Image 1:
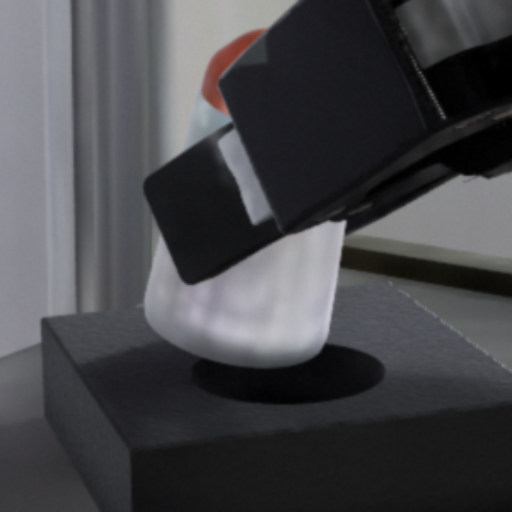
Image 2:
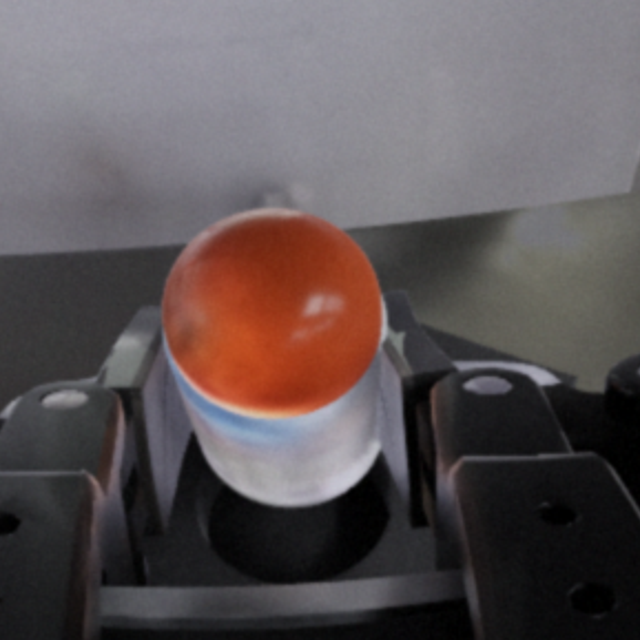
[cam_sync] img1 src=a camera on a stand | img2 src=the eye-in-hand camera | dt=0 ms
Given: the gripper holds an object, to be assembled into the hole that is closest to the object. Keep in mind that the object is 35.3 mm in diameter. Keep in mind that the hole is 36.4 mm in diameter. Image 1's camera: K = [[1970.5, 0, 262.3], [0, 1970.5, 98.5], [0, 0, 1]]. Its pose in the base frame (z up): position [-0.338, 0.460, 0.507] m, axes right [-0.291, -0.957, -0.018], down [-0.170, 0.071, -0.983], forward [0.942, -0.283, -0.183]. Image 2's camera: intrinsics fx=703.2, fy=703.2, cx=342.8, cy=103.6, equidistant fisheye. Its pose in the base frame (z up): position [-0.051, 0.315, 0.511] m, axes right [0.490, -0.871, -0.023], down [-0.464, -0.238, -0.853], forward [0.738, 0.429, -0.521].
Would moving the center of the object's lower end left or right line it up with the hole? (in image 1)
right
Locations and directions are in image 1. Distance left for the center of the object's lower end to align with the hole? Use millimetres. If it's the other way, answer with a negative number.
-10
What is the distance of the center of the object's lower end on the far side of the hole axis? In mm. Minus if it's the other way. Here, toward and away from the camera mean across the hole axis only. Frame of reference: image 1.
9
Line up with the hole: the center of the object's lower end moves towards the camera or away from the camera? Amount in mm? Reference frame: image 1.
towards, 9 mm
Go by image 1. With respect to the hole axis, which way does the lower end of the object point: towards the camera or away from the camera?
away
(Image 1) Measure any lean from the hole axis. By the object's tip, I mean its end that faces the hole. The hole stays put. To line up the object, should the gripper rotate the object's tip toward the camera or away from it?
Rotate the tip 9° toward the camera.
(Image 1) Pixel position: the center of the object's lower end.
(234, 325)
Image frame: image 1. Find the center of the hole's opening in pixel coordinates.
(287, 371)
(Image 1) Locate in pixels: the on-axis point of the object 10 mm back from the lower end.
(244, 277)
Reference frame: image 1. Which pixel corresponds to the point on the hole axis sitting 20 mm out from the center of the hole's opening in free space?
(285, 267)
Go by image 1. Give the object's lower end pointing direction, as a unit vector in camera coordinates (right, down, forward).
[-0.19, 0.93, 0.33]
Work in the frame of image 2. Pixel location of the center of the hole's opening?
(293, 496)
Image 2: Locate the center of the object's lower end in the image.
(291, 421)
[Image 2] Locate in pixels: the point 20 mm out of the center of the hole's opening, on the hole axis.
(283, 443)
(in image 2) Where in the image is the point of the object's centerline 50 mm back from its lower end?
(270, 300)
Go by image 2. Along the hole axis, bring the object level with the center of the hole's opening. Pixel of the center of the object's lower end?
(293, 438)
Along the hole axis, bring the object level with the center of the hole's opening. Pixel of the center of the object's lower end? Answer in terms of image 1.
(235, 357)
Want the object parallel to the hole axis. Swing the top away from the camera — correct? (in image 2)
yes
